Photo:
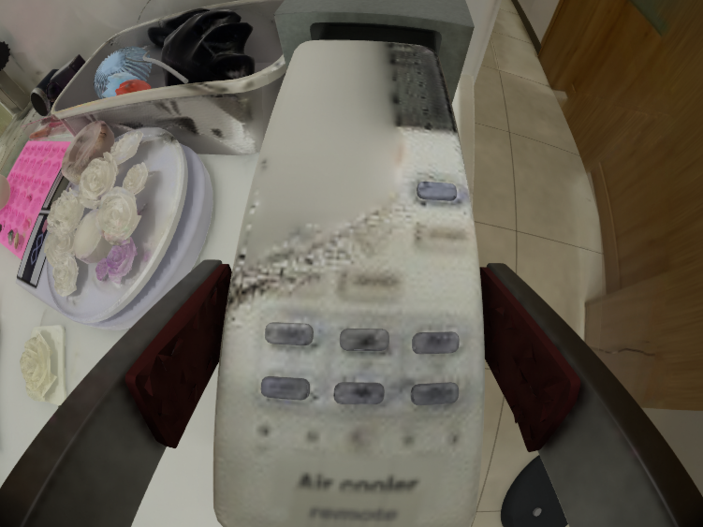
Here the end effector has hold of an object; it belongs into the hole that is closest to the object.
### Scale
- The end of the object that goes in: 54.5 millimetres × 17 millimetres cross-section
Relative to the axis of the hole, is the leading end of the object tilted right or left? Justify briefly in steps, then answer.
Leading end at (366, 55)
50 mm back along its center line: (363, 143)
If it were straight, that would be at (348, 146)
The difference has a component of 14.3 px right
At about 3.41 px/mm, that's 14.3 / 3.41 = 4.2 mm
Its tail end leans asin(4.2 / 50) = 5° that way, so its leading end points left
So: Left

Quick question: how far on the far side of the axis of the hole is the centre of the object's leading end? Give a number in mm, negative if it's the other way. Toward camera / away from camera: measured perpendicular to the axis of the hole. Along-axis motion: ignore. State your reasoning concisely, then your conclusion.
Leading end at (366, 55), hole at (374, 41)
Gap along the axis ≈ 15.3 mm
Pushed straight in, it lands at (370, 37)
Its miss has a component of 2.7 px to the near side
Scale that way ≈ 1.84 px/mm
Offset = 2.7 / 1.84 = 1.5 mm
So: -1.5

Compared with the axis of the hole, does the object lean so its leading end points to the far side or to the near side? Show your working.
If it were straight, the object would be seen about 34° from end-on
It's seen about 31° from end-on
Its tail end leans 34 - 31 = 3° to the near side, so its leading end points to the far side
So: Far side

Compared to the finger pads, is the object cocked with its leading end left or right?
Right

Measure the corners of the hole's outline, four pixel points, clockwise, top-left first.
(308, 22), (443, 31), (436, 64), (313, 55)

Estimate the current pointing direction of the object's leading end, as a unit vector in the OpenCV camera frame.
[0.05, -0.95, 0.32]
